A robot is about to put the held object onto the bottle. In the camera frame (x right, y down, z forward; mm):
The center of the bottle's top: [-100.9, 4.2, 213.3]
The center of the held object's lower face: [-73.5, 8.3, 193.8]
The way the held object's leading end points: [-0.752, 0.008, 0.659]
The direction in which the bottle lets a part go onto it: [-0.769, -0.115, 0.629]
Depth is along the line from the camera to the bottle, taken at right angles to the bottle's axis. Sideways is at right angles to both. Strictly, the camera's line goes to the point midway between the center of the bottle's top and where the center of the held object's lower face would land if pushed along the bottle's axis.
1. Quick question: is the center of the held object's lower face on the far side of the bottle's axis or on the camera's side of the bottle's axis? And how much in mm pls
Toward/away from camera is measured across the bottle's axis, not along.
far side, 2.2 mm
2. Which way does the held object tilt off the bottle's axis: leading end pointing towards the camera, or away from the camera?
away
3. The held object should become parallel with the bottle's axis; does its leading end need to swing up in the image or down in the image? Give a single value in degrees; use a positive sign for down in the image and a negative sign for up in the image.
-6
